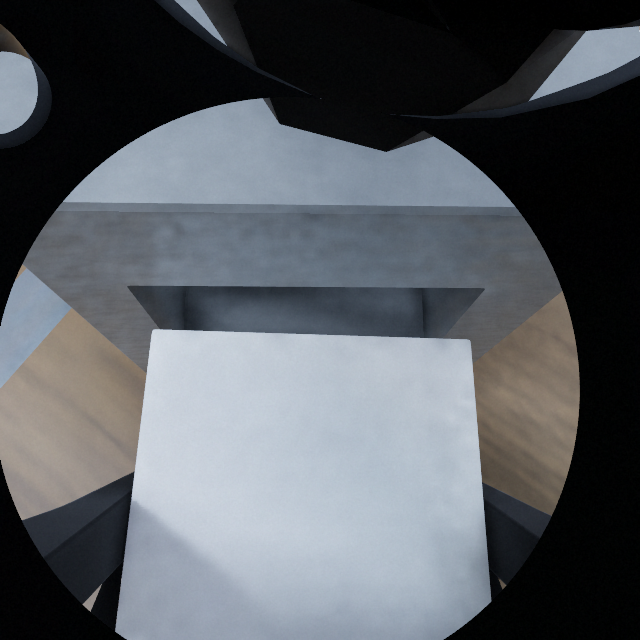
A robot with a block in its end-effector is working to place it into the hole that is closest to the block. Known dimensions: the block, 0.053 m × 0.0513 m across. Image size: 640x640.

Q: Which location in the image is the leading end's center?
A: [307, 381]
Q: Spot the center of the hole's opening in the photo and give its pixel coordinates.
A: [305, 329]
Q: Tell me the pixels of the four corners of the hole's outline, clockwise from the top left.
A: [126, 285], [486, 288], [425, 358], [181, 357]
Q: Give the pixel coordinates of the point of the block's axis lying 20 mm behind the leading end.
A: [305, 483]
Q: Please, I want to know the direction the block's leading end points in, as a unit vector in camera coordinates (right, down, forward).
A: [0.01, -0.91, 0.41]
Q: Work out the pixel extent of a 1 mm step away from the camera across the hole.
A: 1.2
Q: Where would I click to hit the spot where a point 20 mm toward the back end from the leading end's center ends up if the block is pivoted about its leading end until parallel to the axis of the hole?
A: [307, 485]
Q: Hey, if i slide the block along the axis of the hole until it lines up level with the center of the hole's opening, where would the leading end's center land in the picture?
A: [308, 335]
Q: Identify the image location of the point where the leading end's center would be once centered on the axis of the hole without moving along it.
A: [305, 377]
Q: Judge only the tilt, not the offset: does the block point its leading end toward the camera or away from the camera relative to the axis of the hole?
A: Away
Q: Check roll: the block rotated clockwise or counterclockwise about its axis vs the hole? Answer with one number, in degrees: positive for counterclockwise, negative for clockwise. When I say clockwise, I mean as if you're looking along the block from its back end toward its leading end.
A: -0.9
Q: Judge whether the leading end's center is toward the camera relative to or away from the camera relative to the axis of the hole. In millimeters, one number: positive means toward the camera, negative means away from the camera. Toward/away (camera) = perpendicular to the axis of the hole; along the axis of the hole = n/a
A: -5
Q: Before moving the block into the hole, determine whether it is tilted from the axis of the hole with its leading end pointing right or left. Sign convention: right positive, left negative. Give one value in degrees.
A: 1.1
